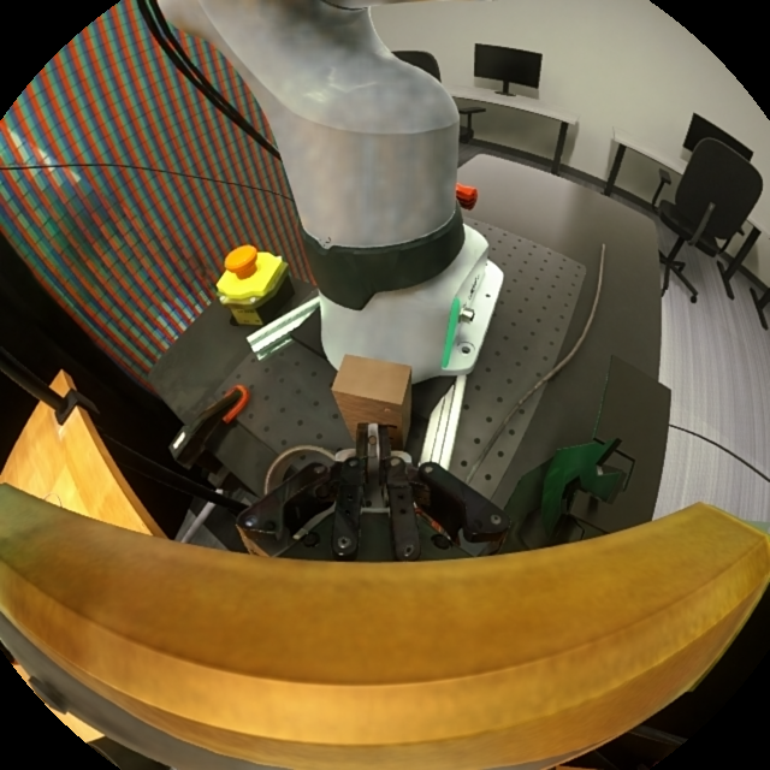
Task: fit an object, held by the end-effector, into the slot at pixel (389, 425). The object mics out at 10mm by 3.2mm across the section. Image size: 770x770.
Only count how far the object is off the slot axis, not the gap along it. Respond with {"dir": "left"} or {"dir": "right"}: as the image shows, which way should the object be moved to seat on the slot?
{"dir": "right"}
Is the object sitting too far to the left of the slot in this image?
Yes
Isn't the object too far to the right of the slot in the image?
No
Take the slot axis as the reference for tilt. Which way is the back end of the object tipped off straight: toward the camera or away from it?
The back end is tipped away from the camera.
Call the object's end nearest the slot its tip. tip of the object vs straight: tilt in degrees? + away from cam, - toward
-15°
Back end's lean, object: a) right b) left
a
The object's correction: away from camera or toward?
Away from the camera.
